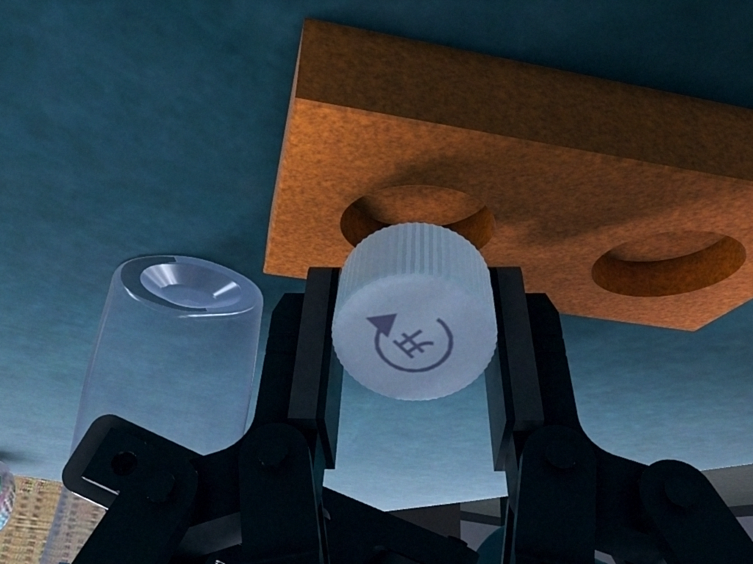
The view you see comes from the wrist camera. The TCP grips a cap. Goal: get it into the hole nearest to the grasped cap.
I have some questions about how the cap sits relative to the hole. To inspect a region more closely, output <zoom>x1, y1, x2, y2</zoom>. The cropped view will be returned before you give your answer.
<zoom>260, 30, 600, 370</zoom>
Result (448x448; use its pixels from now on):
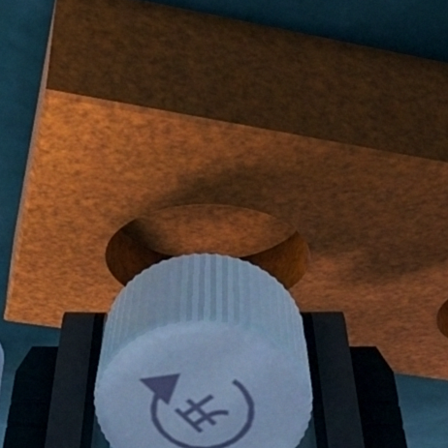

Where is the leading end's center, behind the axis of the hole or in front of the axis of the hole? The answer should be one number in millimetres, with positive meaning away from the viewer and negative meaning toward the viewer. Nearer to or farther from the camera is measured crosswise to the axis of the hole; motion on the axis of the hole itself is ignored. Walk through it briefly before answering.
Leading end at [204, 339], hole at [207, 261]
Gap along the axis ≈ 19.7 mm
Pushed straight in, it lands at [205, 235]
Its miss has a component of 26.4 px toward the viewer
Scale that way ≈ 3.0 px/mm
Offset = 26.4 / 3.0 = 8.8 mm
Answer: -8.8

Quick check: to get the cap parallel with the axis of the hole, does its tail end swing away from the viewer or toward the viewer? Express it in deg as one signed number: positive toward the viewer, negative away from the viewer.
-31
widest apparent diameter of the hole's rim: 205 px
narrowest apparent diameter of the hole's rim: 104 px
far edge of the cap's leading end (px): [202, 417]
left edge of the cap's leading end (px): [104, 337]
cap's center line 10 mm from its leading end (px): [203, 376]
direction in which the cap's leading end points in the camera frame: [0.06, -0.55, 0.83]
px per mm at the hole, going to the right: 5.6
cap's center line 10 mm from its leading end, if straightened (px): [202, 397]
